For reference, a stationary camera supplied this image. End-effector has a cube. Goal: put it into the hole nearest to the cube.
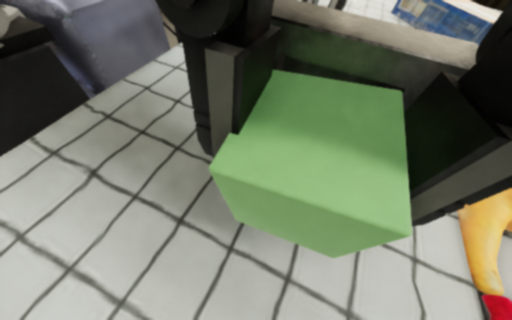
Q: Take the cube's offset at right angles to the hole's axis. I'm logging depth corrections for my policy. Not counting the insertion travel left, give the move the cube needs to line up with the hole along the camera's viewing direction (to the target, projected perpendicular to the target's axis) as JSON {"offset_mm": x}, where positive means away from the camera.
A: {"offset_mm": 3.9}
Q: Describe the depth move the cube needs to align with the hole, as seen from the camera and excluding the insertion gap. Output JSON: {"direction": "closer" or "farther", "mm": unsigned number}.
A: {"direction": "farther", "mm": 3.9}
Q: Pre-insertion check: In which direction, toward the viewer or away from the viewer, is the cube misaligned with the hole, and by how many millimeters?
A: Toward the viewer, 3.9 mm
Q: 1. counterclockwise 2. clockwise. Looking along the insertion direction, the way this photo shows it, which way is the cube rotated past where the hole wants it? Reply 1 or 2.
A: 1
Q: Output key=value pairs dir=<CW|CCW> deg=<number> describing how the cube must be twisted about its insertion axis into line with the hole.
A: dir=CW deg=7
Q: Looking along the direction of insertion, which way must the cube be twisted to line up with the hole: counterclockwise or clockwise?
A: clockwise
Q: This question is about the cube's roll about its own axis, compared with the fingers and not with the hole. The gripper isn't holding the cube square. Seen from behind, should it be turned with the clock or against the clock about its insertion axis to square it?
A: It should be turned with the clock.
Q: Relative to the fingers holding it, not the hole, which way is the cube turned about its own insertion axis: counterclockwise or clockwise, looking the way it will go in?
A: Counterclockwise
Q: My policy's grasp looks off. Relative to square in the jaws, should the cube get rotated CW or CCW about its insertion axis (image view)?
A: CW
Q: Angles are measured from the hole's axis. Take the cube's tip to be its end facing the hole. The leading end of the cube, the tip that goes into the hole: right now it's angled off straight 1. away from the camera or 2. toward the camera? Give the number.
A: 2
